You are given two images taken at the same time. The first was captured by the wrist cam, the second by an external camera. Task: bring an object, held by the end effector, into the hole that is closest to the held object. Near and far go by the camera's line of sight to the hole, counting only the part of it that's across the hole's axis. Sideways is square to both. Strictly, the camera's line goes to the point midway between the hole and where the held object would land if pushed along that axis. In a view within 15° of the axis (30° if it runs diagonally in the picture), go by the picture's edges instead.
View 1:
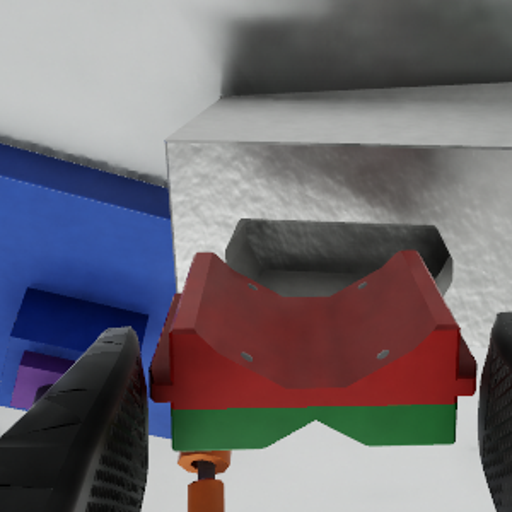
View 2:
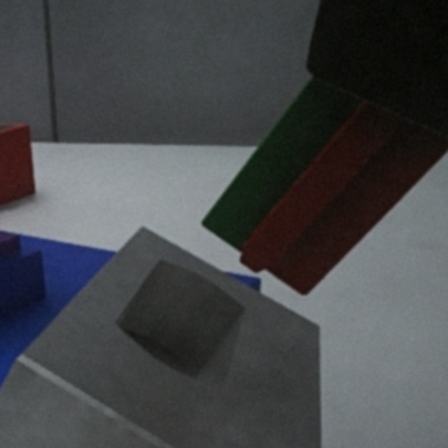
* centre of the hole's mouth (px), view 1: (336, 265)
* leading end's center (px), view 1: (306, 298)
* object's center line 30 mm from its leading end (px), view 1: (314, 371)
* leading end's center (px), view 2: (279, 211)
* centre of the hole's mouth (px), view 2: (187, 314)
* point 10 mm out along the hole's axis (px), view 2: (217, 269)
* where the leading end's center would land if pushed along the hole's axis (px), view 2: (205, 320)
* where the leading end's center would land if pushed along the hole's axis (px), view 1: (326, 250)
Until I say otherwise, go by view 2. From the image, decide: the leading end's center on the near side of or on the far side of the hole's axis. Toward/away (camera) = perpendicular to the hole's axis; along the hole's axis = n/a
far side
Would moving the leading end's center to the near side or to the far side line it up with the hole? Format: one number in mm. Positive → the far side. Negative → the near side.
-2
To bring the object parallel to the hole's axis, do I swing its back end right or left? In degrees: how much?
left, 6°
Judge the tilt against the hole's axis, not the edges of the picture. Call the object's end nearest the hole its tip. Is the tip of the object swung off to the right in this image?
No.
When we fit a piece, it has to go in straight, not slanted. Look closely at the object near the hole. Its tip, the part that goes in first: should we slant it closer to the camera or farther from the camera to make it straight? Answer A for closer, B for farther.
A
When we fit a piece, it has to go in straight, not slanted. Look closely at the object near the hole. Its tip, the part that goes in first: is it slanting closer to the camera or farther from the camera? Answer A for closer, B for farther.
B
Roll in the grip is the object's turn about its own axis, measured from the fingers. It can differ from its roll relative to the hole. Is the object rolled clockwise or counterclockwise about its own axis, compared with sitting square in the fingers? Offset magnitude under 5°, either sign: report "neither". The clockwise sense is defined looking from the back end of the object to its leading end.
neither
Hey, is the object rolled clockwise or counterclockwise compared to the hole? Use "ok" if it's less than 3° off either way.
ok
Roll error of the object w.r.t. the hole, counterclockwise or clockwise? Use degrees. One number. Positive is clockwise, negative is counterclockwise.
2
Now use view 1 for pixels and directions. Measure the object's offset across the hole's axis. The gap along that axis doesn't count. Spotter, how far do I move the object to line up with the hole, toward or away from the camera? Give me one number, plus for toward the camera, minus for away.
-2 mm
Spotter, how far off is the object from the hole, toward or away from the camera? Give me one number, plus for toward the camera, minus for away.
+2 mm
